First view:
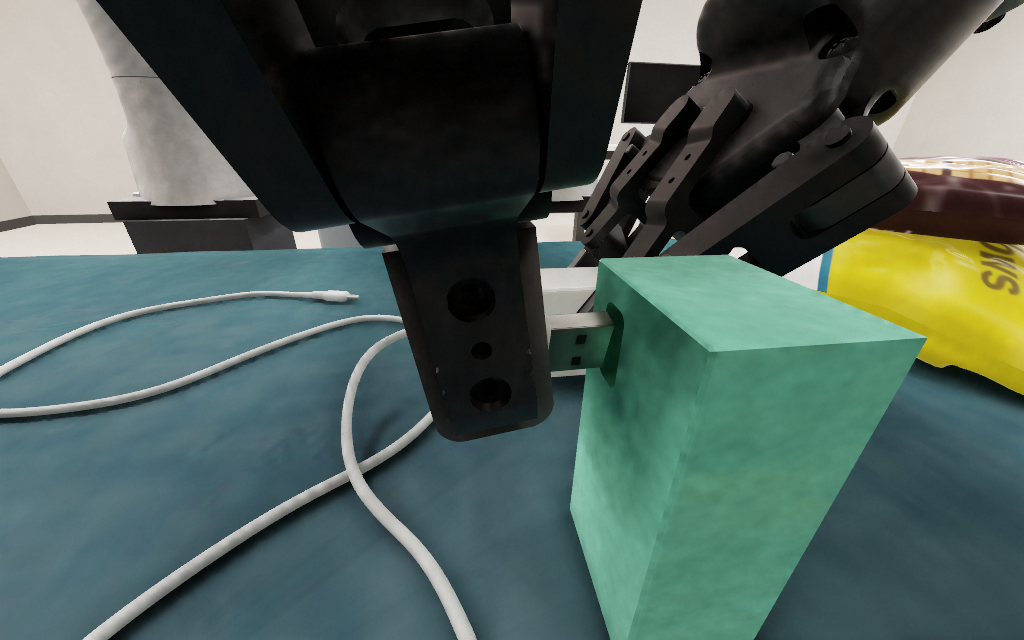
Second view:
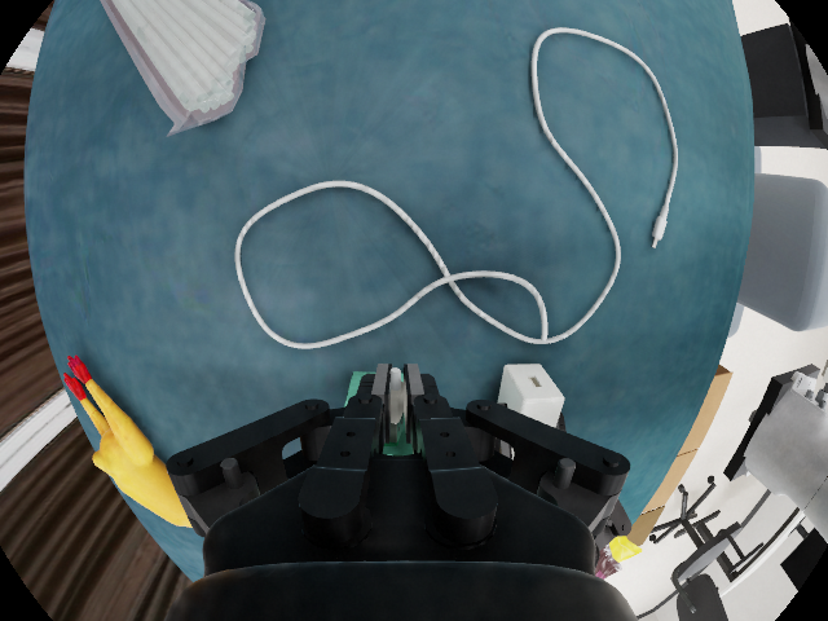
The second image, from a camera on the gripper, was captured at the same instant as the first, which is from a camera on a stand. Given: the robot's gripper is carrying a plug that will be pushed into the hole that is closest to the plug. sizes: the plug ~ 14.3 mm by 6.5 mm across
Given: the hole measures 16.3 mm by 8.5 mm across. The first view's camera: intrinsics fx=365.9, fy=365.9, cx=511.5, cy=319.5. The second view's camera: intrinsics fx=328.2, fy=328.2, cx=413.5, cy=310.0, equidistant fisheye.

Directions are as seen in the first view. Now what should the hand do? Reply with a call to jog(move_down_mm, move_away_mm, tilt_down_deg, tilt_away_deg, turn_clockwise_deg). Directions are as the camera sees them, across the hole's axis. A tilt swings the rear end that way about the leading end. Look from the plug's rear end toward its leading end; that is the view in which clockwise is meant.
jog(1.1, -2.6, -1, 1, -15)

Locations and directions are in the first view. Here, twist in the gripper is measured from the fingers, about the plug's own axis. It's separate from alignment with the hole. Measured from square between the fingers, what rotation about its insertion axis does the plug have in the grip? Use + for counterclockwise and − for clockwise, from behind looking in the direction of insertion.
-16°
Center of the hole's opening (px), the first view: (610, 345)
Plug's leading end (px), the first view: (603, 340)
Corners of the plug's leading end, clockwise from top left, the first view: (606, 310), (614, 325), (601, 368), (594, 352)
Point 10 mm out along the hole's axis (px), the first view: (560, 348)
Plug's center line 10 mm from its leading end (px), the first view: (555, 343)
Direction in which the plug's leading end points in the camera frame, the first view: [0.99, -0.07, 0.14]
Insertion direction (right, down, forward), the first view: [0.99, -0.05, 0.13]
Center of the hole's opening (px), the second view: (390, 435)
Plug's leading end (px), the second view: (395, 434)
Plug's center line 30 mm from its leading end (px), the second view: (395, 383)
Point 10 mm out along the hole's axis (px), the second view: (390, 419)
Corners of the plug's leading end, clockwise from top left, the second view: (394, 426), (403, 428), (397, 443), (387, 441)
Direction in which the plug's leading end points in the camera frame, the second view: [-0.02, 0.95, 0.32]
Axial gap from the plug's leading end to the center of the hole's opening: 0.3 mm
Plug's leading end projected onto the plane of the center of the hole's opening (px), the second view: (395, 435)
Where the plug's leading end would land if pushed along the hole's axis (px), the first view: (605, 340)

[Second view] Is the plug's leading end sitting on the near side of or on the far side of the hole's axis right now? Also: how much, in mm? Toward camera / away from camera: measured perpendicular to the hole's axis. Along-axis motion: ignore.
Far side, 0.4 mm

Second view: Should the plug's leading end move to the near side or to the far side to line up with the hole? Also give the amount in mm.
Near side, 0.4 mm
